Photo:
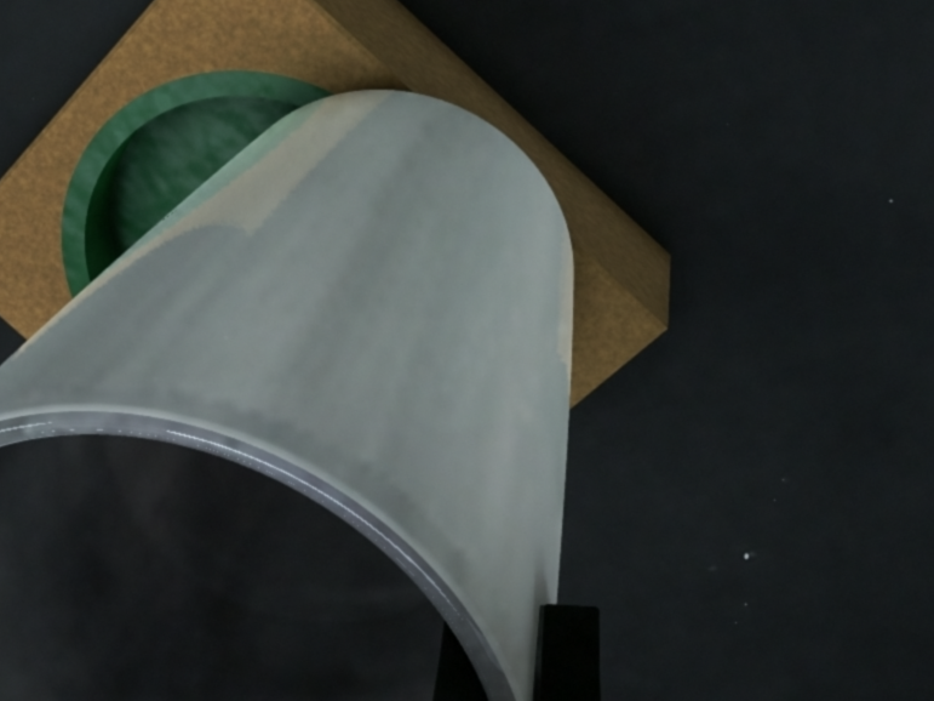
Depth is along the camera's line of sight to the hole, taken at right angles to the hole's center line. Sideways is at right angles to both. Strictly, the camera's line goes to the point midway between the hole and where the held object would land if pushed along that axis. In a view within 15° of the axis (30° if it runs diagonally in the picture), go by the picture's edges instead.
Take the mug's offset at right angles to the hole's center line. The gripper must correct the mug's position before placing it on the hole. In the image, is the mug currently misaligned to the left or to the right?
To the right

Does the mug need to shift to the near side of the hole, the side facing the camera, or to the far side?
far

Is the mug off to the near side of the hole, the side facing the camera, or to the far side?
near

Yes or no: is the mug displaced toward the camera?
Yes
